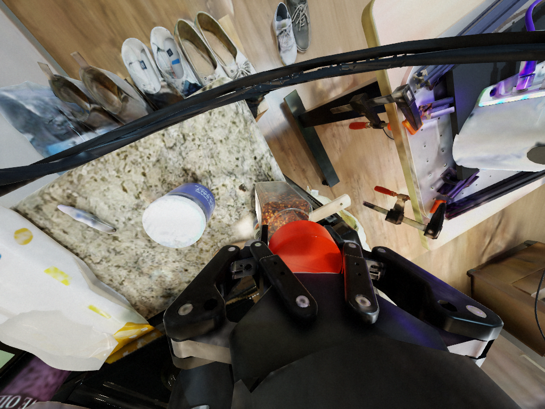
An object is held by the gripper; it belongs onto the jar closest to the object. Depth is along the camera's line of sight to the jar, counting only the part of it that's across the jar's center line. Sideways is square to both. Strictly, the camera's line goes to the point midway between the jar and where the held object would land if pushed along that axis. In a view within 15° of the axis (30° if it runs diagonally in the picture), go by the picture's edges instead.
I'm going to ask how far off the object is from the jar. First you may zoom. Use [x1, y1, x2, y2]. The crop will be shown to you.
[260, 170, 380, 290]
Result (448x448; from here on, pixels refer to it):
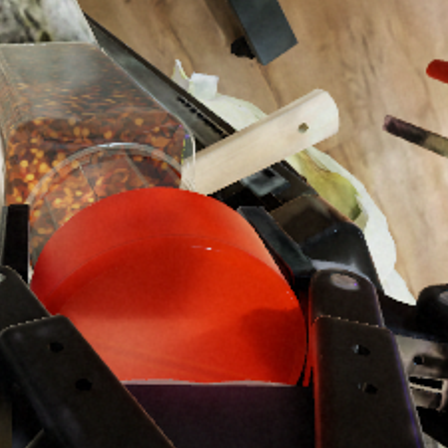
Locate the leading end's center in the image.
(149, 294)
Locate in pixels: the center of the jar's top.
(133, 272)
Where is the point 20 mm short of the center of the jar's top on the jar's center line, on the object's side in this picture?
(161, 324)
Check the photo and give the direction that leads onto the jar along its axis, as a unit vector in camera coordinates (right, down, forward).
[-0.17, -0.36, 0.92]
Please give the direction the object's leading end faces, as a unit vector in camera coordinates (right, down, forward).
[0.00, -0.36, 0.93]
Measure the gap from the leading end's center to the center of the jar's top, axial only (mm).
12.3
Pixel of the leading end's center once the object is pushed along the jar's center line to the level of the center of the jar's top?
(133, 264)
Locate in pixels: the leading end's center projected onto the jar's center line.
(149, 303)
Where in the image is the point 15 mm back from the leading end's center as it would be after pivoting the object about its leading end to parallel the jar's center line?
(173, 338)
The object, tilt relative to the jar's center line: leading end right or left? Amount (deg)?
9° right
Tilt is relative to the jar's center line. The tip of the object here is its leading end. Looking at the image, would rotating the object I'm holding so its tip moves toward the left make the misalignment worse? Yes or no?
No
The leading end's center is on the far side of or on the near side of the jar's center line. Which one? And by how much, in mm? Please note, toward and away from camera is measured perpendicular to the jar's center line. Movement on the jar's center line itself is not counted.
2.3 mm to the near side
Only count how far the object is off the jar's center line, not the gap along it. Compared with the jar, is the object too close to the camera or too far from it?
Too close
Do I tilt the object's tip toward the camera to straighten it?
Yes.
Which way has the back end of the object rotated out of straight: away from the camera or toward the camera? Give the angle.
Toward the camera, 5°
